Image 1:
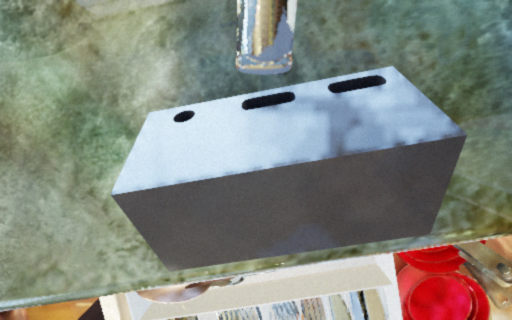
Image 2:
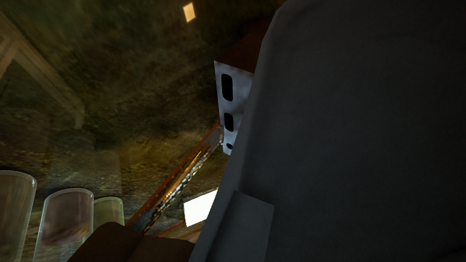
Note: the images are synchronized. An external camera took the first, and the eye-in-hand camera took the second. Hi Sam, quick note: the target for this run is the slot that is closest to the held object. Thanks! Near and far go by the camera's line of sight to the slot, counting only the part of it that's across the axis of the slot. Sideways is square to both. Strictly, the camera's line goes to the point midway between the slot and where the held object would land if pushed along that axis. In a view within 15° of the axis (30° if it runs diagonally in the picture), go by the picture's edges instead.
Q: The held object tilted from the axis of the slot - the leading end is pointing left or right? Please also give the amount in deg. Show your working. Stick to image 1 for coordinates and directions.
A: Leading end at (263, 71)
10 mm back along its center line: (265, 45)
If it were straight, that would be at (259, 44)
The difference has a component of 5.9 px right
At about 2.83 px/mm, that's 5.9 / 2.83 = 2.1 mm
Its rear end leans asin(2.1 / 10) = 12° that way, so its leading end points left
=> 12° left
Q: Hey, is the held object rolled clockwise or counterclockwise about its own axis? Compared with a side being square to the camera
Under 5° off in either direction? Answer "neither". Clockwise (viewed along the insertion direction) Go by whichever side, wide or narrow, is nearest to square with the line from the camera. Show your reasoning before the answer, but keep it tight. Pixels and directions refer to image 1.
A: Across its leading end, its midline runs from (239, 72) to (287, 71)
Square to the camera, that would run from (239, 70) to (287, 72)
So it's rolled about 8° counterclockwise
=> Counterclockwise
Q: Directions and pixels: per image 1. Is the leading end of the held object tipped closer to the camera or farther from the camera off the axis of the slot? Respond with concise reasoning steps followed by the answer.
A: If it were straight, the held object would be seen about 67° from end-on
It's seen about 61° from end-on
Its rear end leans 67 - 61 = 6° closer to the camera, so its leading end points farther from the camera
=> Farther
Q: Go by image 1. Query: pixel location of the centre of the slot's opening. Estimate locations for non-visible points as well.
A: (268, 100)
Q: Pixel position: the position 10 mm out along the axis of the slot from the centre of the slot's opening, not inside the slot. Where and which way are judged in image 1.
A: (264, 77)
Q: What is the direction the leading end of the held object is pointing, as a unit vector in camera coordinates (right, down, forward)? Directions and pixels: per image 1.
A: [-0.03, 0.69, 0.72]
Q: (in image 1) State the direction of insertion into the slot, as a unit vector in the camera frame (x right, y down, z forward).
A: [0.18, 0.75, 0.64]
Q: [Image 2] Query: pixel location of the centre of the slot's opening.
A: (228, 122)
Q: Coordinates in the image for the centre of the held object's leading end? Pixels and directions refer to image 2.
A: (220, 132)
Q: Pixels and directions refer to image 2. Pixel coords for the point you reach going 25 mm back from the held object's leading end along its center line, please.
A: (204, 151)
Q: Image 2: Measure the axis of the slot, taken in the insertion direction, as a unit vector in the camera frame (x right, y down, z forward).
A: [0.53, -0.66, 0.53]
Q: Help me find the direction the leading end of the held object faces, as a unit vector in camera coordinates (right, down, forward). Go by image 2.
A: [0.43, -0.55, 0.72]
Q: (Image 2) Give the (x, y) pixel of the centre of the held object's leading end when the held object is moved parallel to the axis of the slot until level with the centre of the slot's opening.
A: (229, 122)
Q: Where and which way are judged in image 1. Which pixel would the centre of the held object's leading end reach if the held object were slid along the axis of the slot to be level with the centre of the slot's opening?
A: (268, 100)
